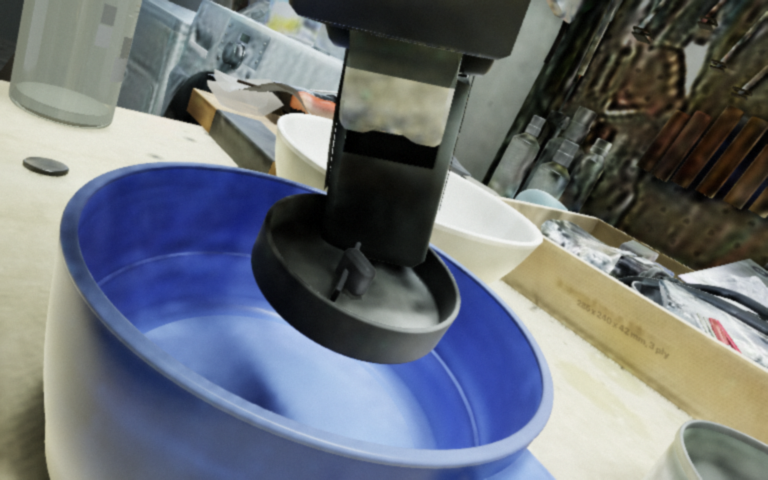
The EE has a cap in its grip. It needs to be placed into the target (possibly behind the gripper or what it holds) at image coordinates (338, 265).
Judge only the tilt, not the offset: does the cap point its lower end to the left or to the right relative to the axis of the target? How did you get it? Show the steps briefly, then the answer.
Lower end at [350, 286]
10 mm back along its center line: [373, 245]
If it were straight, that would be at [371, 240]
The difference has a component of 3.2 px to the right
At about 5.55 px/mm, that's 3.2 / 5.55 = 0.6 mm
Its rear end leans asin(0.6 / 10) = 3° that way, so its lower end points to the left
Final answer: Left
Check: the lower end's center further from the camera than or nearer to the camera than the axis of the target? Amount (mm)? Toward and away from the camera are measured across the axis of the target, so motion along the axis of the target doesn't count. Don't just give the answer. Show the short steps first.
Lower end at [350, 286], target at [338, 265]
Gap along the axis ≈ 5.6 mm
Pushed straight in, it lands at [338, 310]
Its miss has a component of 40.5 px nearer to the camera
Scale that way ≈ 2.06 px/mm
Offset = 40.5 / 2.06 = 19.7 mm
Final answer: 19.7 mm nearer
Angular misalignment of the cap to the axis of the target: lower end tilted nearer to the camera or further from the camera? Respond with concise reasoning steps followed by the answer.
If it were straight, the cap would be seen about 65° from end-on
It's seen about 57° from end-on
Its rear end leans 65 - 57 = 8° nearer to the camera, so its lower end points further from the camera
Final answer: Further
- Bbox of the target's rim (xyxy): [77, 164, 543, 446]
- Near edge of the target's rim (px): [266, 407]
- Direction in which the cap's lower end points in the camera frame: [-0.44, 0.78, 0.44]
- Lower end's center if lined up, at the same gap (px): [348, 244]
